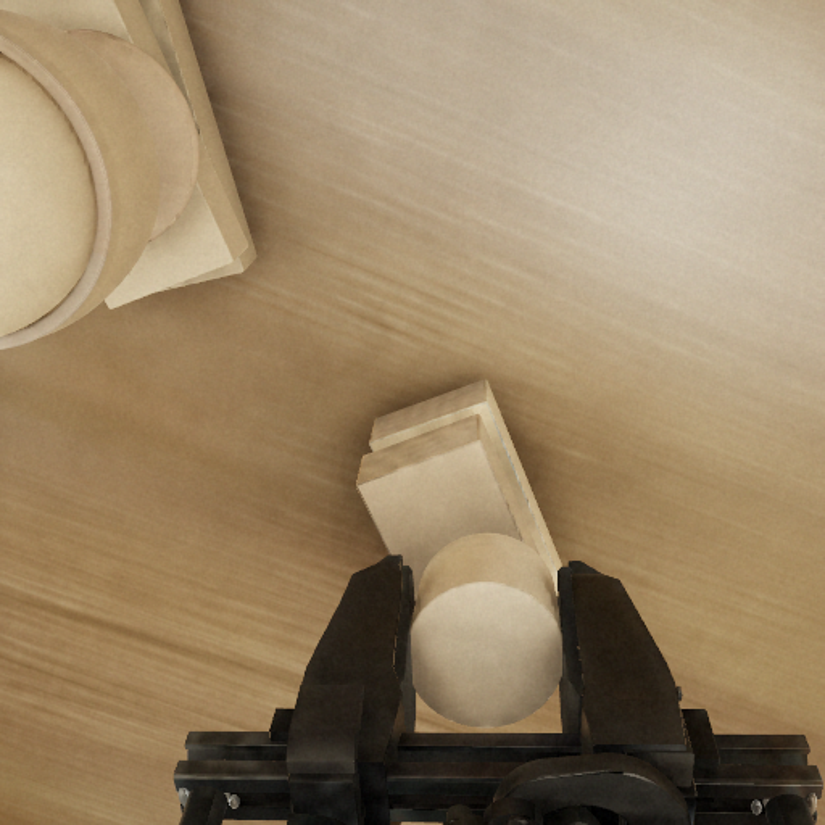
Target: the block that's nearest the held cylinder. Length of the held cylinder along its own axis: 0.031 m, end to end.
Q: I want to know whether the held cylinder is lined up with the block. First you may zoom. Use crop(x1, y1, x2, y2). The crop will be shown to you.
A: crop(220, 300, 720, 800)
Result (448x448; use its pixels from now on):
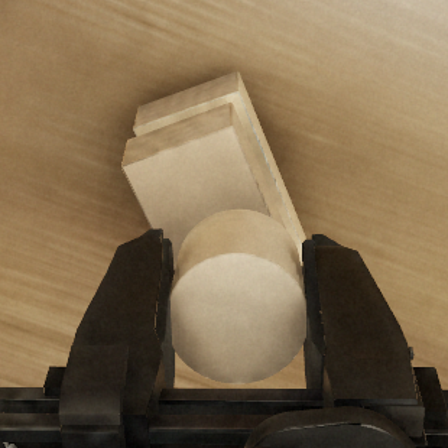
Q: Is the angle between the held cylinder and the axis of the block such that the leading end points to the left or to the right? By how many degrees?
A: right, 1°
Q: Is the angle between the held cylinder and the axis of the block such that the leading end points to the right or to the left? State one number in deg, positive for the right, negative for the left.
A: 1
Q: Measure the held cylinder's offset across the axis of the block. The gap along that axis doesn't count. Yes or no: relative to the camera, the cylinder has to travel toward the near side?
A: No
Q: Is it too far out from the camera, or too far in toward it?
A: Too far in toward the camera, 3 mm.
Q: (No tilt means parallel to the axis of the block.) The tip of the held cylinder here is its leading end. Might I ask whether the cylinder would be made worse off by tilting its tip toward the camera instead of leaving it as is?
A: No
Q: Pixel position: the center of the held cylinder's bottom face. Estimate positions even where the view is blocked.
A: (238, 265)
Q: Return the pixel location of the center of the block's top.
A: (221, 244)
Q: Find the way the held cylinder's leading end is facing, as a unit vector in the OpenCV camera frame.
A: [0.08, -0.16, 0.98]
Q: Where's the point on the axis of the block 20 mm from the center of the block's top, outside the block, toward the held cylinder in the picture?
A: (220, 291)
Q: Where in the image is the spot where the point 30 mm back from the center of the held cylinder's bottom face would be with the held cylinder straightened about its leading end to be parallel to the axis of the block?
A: (240, 348)
